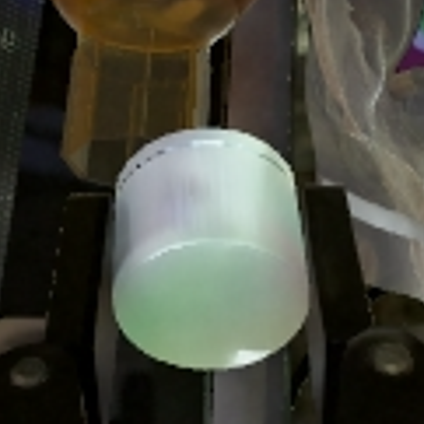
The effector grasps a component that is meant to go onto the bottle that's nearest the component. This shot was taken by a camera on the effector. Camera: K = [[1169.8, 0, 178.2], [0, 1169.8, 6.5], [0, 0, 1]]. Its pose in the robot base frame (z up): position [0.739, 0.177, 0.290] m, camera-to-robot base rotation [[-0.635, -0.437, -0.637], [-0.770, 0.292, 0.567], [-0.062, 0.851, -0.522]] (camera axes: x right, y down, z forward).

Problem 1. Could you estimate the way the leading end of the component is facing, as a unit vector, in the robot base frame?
[-0.25, 0.27, -0.93]
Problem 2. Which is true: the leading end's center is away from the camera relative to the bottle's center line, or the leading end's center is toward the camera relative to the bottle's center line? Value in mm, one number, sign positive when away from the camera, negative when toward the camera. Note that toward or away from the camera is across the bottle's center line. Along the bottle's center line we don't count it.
-9.9
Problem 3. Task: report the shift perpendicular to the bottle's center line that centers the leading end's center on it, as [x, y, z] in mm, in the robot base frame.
[1.0, 16.1, 0.0]
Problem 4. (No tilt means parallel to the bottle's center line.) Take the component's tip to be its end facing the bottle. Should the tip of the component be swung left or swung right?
It should be swung right.
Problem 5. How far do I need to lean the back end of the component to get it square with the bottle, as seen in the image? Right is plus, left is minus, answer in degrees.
-2°
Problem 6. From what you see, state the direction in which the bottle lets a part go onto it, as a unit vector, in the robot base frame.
[0.00, 0.00, -1.00]
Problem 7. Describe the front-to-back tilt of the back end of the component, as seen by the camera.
Leaning toward the camera
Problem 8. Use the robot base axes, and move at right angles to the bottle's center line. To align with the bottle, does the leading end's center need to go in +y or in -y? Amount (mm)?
16.1 mm +y
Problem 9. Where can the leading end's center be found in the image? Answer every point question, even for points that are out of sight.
(205, 195)
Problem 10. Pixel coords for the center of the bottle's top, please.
(133, 164)
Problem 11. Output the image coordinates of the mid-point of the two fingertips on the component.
(208, 233)
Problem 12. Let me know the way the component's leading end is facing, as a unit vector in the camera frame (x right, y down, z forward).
[0.01, -0.60, 0.80]
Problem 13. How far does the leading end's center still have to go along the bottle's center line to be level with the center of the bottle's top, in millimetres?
9.0 mm
